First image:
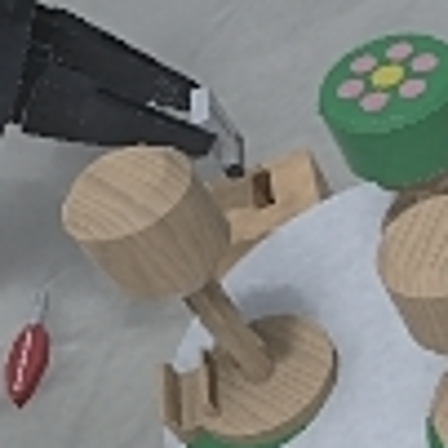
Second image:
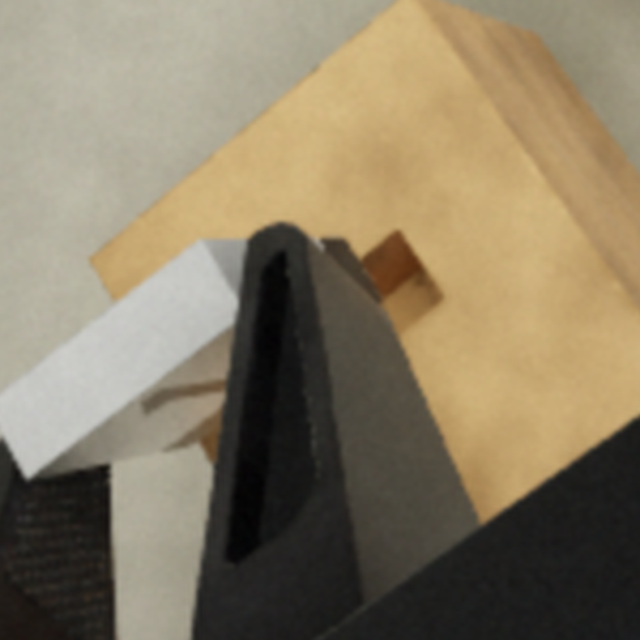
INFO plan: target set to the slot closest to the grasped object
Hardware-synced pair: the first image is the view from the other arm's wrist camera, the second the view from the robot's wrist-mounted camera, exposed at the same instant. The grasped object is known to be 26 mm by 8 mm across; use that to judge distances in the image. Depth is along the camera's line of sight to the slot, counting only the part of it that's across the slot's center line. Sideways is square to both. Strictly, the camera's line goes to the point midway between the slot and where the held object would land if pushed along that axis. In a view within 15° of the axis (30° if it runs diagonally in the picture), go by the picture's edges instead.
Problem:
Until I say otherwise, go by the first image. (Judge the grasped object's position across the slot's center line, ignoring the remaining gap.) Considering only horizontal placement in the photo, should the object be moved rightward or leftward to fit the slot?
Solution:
It should be moved rightward.
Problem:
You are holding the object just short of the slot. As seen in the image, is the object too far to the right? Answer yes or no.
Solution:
No
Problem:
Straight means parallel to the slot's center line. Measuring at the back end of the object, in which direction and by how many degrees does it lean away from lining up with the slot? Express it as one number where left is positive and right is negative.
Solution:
+3°
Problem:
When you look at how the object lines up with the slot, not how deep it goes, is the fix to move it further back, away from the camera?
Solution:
Yes
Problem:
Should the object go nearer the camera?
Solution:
No
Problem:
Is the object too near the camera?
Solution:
Yes
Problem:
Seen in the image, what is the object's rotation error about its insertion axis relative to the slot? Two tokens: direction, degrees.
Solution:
clockwise 2
